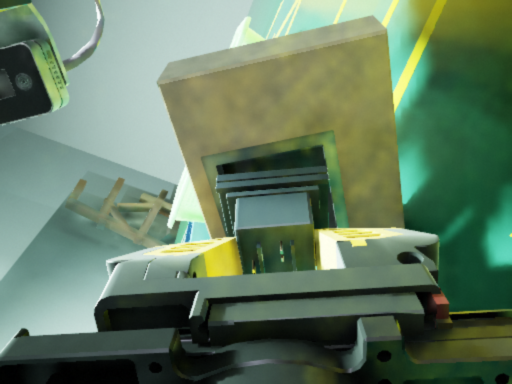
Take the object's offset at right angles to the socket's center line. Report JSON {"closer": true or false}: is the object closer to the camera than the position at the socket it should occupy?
{"closer": true}
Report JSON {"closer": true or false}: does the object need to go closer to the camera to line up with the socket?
{"closer": false}
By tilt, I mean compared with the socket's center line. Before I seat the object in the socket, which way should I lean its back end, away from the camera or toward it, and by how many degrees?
Toward the camera, by 9 degrees.
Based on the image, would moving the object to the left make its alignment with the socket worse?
Yes
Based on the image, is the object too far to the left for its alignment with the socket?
Yes
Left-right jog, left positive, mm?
-1.9 mm
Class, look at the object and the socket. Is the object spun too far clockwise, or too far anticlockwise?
clockwise
